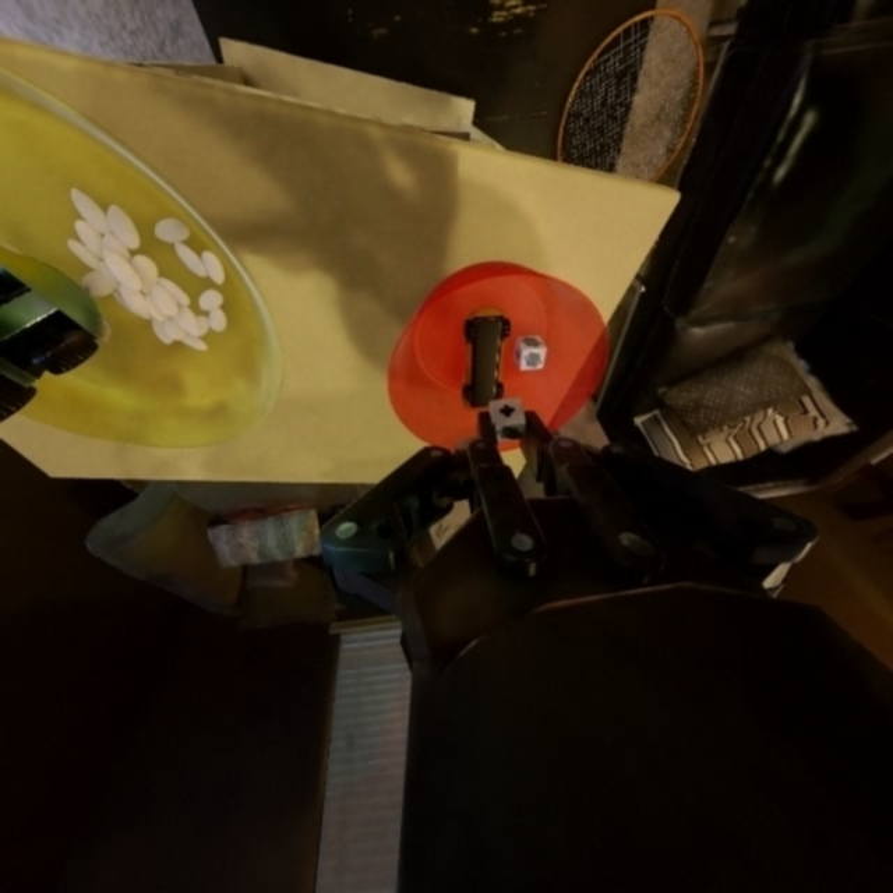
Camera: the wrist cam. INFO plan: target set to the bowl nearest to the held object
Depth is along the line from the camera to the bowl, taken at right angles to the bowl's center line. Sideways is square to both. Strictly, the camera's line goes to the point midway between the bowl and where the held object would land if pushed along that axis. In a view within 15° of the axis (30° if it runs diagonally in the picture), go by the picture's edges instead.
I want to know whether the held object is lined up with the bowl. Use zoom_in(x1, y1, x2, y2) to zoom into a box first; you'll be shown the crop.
zoom_in(370, 220, 720, 570)
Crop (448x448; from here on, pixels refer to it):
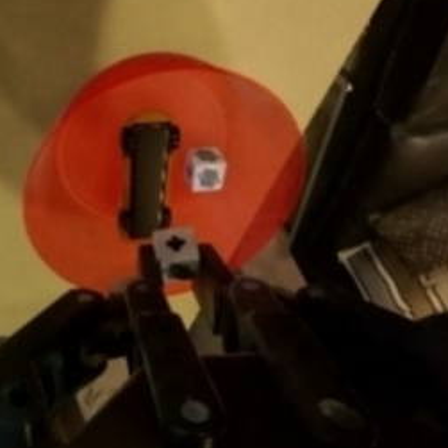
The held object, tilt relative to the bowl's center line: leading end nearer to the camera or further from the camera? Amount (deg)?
Nearer, 8°
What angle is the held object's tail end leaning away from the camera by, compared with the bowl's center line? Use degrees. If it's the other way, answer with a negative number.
8
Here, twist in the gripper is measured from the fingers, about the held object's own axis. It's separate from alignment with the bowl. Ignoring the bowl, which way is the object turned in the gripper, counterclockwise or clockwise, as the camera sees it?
It's turned counterclockwise in the gripper.
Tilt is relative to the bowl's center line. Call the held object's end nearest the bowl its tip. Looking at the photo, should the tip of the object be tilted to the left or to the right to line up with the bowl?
To the left.
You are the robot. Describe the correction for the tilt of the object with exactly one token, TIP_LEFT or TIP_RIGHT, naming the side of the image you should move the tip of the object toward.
TIP_LEFT
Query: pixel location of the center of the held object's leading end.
[172, 239]
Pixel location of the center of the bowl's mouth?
[162, 212]
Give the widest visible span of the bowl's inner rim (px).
284 px
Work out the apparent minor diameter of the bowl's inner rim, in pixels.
215 px
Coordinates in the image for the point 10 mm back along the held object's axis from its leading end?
[175, 259]
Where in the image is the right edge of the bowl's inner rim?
[301, 163]
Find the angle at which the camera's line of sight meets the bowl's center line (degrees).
42°
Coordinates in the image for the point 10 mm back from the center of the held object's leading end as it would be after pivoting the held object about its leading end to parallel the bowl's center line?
[178, 256]
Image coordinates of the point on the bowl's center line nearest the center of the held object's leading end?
[171, 239]
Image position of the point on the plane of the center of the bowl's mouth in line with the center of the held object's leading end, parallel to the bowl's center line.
[164, 212]
